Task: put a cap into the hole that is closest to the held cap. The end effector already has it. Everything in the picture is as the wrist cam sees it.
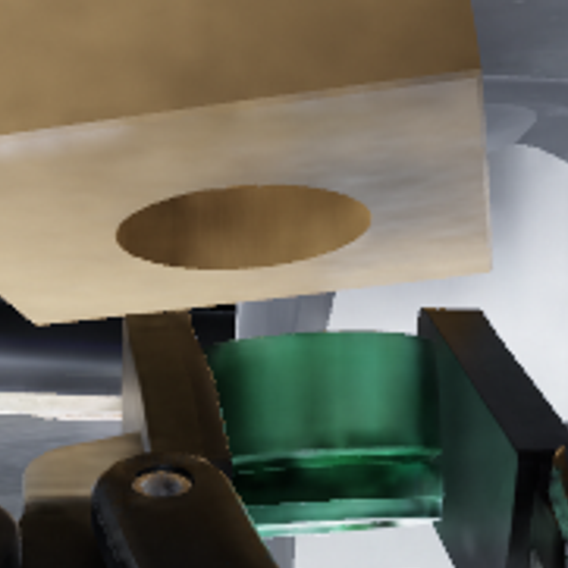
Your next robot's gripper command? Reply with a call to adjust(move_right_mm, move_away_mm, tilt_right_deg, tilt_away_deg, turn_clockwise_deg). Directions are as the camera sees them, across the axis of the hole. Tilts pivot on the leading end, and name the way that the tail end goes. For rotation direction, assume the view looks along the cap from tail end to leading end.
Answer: adjust(-6.1, 15.7, 1, -4, 0)
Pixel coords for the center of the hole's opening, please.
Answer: [243, 230]
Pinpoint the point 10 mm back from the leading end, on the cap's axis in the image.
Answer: [309, 441]
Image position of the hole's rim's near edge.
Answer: [238, 185]
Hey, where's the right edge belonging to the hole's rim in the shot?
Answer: [372, 220]
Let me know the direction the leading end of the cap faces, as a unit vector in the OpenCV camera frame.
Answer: [-0.03, -0.97, 0.25]
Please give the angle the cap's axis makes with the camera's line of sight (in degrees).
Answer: 80.5
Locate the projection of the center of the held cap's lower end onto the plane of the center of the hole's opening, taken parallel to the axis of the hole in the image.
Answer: [290, 183]
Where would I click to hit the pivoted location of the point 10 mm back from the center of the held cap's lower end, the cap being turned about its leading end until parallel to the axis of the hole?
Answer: [310, 440]
